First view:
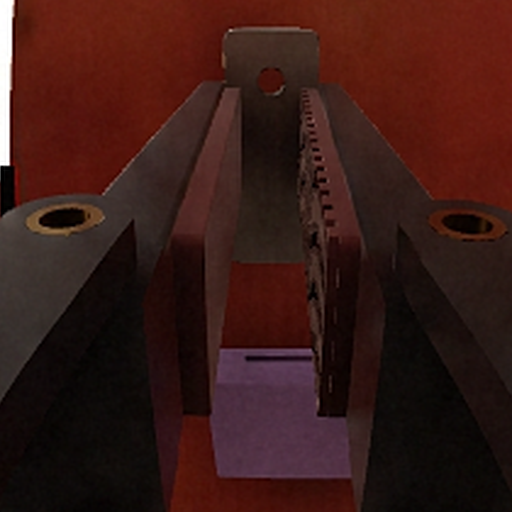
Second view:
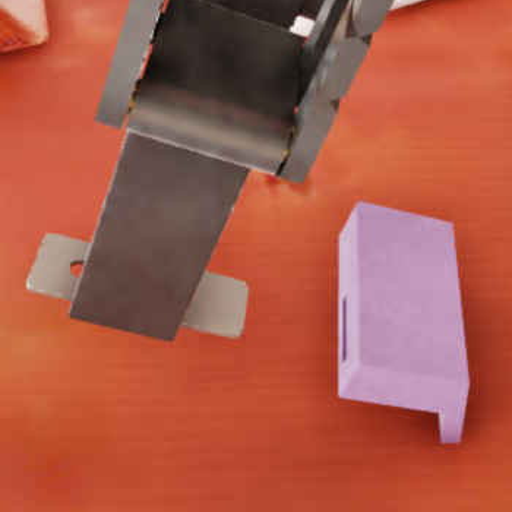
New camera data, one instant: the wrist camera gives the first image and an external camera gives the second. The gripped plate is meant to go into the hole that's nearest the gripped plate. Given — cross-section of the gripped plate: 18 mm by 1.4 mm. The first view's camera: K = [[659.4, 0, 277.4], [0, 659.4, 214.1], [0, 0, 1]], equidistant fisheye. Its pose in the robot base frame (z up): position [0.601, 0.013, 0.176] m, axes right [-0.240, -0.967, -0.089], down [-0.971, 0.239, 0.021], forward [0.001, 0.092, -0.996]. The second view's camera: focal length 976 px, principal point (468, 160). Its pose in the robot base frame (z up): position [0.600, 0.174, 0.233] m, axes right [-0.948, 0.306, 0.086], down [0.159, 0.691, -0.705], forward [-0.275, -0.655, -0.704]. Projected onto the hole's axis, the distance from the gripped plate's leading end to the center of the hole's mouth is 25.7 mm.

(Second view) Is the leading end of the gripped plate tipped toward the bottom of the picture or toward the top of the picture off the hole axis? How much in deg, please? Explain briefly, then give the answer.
Leading end at (245, 310)
30 mm back along its center line: (117, 279)
If it were straight, that would be at (115, 286)
The difference has a component of 7.3 px toward the top of the picture
At about 4.47 px/mm, that's 7.3 / 4.47 = 1.6 mm
Its back end leans asin(1.6 / 30) = 3° that way, so its leading end points toward the bottom of the picture
Answer: Down, 3°
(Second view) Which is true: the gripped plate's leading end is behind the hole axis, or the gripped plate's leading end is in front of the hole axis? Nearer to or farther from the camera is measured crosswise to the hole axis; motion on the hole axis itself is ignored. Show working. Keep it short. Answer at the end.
The second view: leading end at (245, 310), hole at (344, 328)
The first view: leading end at (269, 262), hole at (286, 358)
Let g be the gap along the axis, d the offset away from the second view's camera, and s the offset downward in the second view
s ≈ 0.1 mm
In the second view it looks 23.9 mm out along the axis: 0.96 g + 0.27 d = 23.9
In the first view it looks -2.3 mm across the axis (right is positive): 0.67 d - 0.74 s = -2.3
Solving: g = 25.8 mm, d = -3.3 mm
Answer: In front
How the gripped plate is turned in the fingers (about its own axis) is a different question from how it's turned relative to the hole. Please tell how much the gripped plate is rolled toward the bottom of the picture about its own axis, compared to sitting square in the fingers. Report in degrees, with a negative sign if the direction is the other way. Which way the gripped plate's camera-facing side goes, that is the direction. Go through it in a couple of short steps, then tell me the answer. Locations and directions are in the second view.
Across its leading end, its midline runs from (241, 338) to (249, 284)
Square in the fingers, that would run from (241, 338) to (249, 283)
So it's rolled about 2° toward the top of the picture
Answer: -2
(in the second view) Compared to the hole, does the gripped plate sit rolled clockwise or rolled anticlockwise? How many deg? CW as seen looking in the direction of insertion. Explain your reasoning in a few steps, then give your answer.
Across its leading end, its midline runs from (241, 338) to (249, 284)
Matched to the hole, that would run from (240, 340) to (250, 282)
So it's rolled about 6° anticlockwise
Answer: Anticlockwise, 6°
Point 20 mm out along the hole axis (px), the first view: (282, 281)
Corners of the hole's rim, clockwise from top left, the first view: (245, 355), (328, 355), (328, 361), (243, 361)
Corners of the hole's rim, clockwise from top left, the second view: (346, 294), (346, 357), (342, 363), (342, 300)
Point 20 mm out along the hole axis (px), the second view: (266, 313)
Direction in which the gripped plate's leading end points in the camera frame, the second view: [0.91, 0.28, 0.32]
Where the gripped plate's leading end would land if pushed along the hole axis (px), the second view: (348, 329)
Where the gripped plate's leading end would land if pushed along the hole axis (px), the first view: (276, 365)
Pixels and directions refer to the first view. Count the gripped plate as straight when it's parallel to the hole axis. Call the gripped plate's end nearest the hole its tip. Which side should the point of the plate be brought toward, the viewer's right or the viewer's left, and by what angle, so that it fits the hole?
The viewer's right, 3°
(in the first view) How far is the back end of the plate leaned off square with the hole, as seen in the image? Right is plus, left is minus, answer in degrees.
3°
